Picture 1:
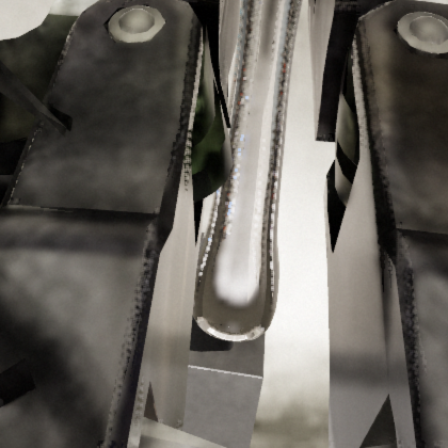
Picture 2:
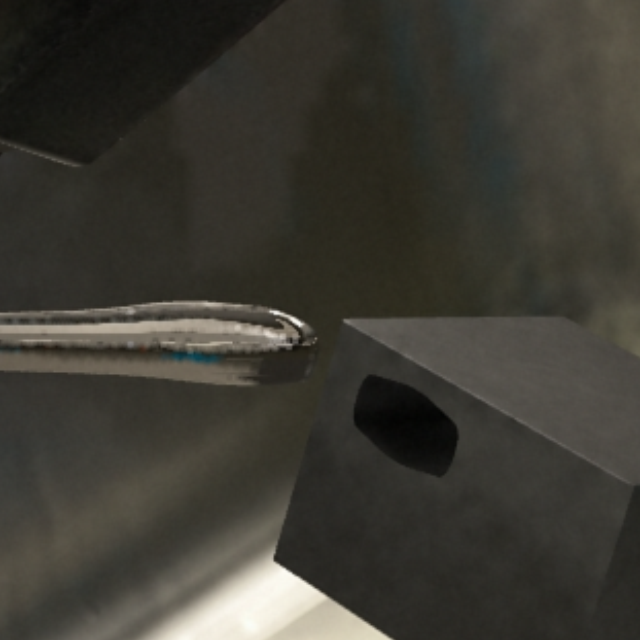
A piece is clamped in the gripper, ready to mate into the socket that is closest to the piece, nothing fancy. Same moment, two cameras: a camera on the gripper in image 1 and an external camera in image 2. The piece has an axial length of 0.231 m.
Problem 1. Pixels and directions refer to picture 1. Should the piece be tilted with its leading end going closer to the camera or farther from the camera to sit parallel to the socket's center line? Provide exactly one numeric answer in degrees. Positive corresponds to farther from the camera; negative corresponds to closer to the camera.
-1
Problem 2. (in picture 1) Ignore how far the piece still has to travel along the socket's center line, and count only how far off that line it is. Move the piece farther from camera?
Yes
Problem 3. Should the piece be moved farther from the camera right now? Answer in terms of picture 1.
Yes
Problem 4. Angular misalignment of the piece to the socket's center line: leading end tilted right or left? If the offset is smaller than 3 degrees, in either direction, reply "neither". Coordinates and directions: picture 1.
neither
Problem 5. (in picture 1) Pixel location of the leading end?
(229,328)
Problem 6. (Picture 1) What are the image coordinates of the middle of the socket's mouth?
(194,328)
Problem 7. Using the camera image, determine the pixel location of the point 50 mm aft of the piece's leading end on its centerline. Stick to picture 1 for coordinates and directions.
(247,192)
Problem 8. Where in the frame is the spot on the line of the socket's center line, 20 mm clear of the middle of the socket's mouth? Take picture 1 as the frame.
(198,285)
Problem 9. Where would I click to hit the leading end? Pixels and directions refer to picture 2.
(300,343)
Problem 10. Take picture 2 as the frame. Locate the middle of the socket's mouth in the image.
(404,425)
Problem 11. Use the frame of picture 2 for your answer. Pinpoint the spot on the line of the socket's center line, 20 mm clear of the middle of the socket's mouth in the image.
(322,429)
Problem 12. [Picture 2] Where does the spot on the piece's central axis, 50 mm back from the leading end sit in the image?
(74,341)
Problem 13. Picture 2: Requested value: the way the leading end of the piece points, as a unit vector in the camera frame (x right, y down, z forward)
[0.68, 0.02, 0.73]
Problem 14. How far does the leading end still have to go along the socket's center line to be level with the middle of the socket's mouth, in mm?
20.3 mm
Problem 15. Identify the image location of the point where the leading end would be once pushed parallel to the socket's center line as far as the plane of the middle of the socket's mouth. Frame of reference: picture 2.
(384,341)
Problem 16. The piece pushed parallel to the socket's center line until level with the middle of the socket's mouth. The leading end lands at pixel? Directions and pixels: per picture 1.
(223,372)
